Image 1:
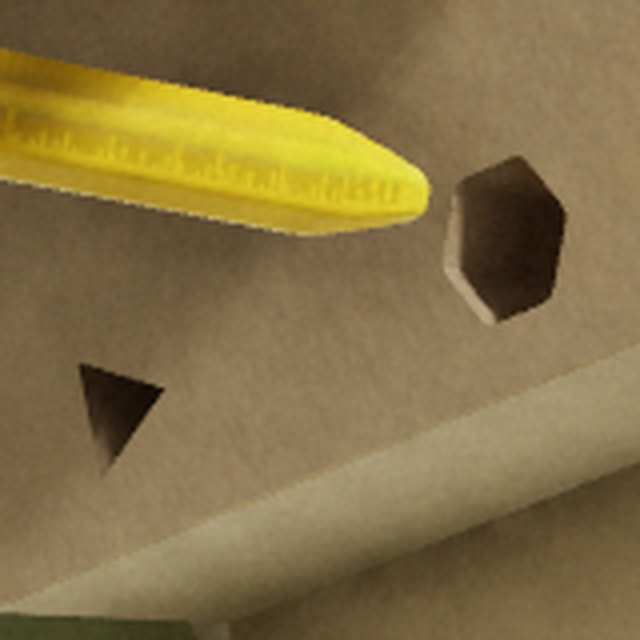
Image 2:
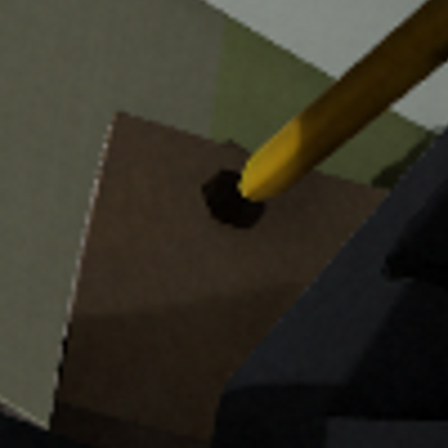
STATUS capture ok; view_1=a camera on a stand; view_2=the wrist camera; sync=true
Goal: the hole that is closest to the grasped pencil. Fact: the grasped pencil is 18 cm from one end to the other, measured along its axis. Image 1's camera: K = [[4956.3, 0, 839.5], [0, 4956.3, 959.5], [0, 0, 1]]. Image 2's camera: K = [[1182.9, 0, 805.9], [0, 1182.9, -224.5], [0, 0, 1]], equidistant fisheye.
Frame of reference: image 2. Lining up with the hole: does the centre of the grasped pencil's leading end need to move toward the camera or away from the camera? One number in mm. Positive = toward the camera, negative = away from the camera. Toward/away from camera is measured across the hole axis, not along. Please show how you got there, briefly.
Image 2: leading end at (248, 190), hole at (235, 198)
Image 1: leading end at (419, 197), hole at (503, 240)
Let g be the gap along the axis, d the offset away from image 2's camera, and s the offset to the right in image 2
s ≈ 1.4 mm
In image 2 it looks 2.0 mm out along the axis: 0.58 g + 0.82 d - 0.01 s = 2.0
In image 1 it looks 5.9 mm out along the axis: 0.65 g - 0.17 d + 0.74 s = 5.9
Solving: g = 6.9 mm, d = -2.4 mm
Answer: -2.4

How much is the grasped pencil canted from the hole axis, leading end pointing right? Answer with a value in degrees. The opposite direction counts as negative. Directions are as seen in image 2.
-13

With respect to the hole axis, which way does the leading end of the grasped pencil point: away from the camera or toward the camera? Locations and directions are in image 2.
away
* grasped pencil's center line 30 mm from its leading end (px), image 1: (27, 119)
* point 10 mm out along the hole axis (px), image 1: (405, 226)
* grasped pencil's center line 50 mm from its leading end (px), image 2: (416, 47)
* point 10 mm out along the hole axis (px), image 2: (249, 164)
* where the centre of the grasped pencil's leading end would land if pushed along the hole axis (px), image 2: (238, 213)
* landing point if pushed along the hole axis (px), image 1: (486, 207)
